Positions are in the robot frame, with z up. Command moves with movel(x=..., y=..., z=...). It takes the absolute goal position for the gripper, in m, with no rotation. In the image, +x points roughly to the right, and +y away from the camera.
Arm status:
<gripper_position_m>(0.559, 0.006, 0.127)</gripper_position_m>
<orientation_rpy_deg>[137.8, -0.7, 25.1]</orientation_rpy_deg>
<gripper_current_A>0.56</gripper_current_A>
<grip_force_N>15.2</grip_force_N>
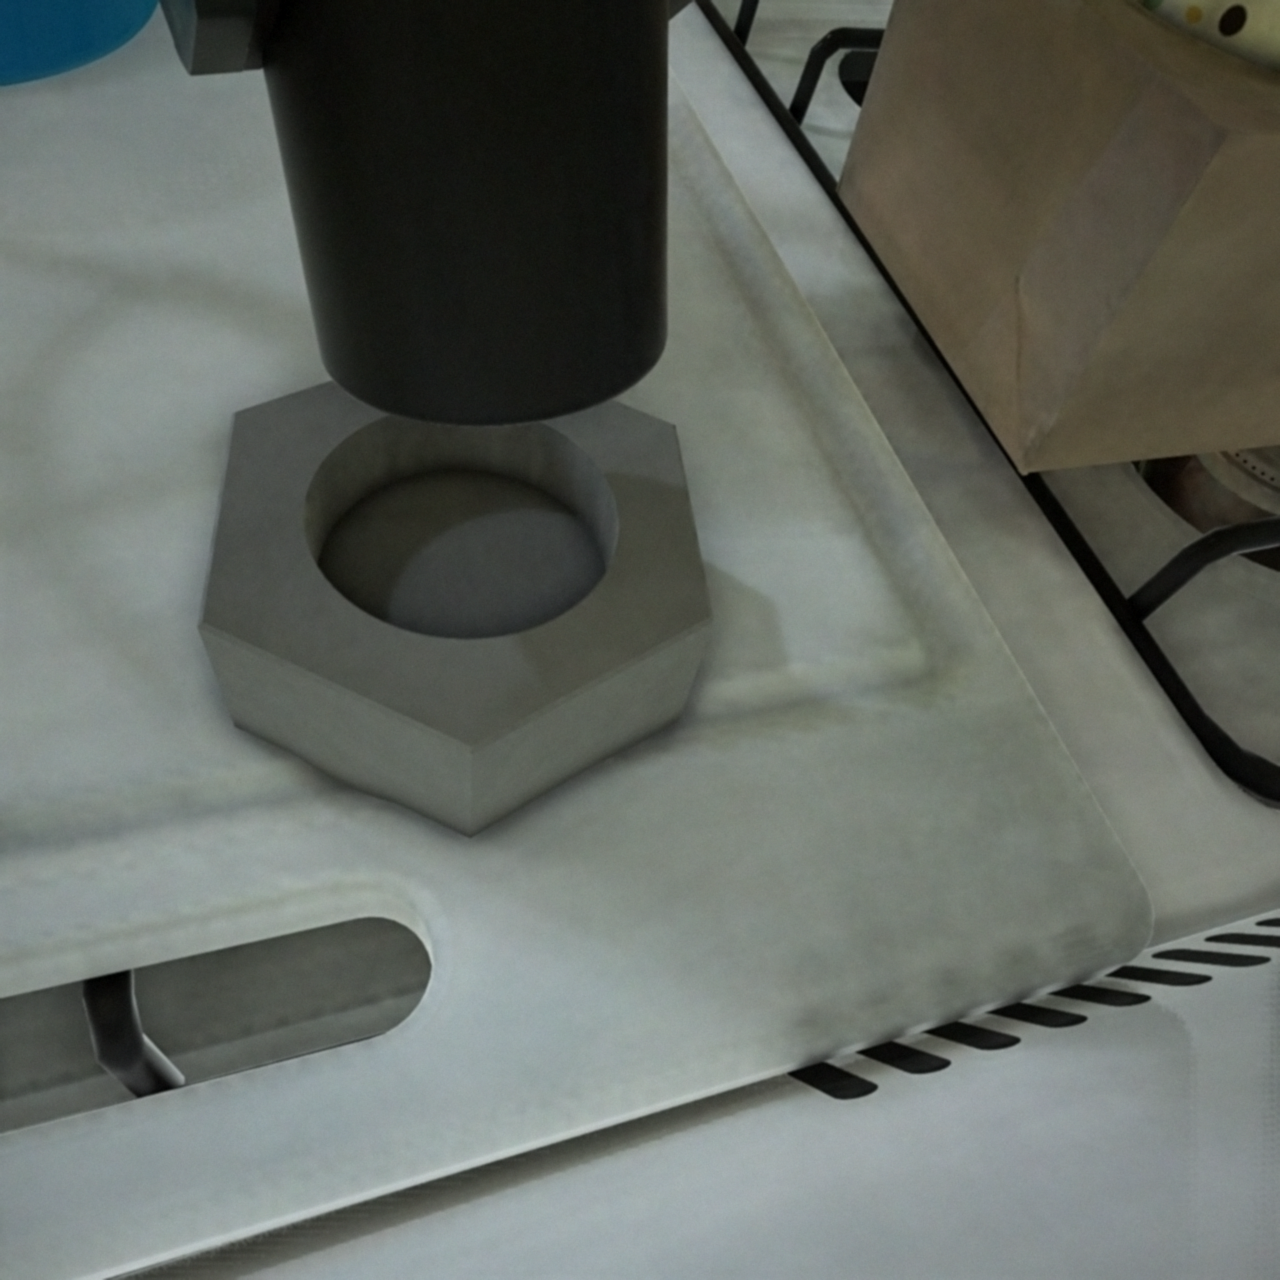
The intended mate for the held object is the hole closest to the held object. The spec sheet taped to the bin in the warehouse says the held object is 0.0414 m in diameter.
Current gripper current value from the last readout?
0.56 A
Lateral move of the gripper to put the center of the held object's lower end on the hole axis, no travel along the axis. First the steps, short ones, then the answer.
Now at (0.559, 0.006, 0.127)
Move by (-0.004, -0.003, 0.000)
x: 0.559 - 0.004 = 0.555
y: 0.006 - 0.003 = 0.003
z: 0.127 + 0.000 = 0.127
So: movel(x=0.555, y=0.003, z=0.127)
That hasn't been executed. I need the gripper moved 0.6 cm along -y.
movel(x=0.559, y=0.000, z=0.127)
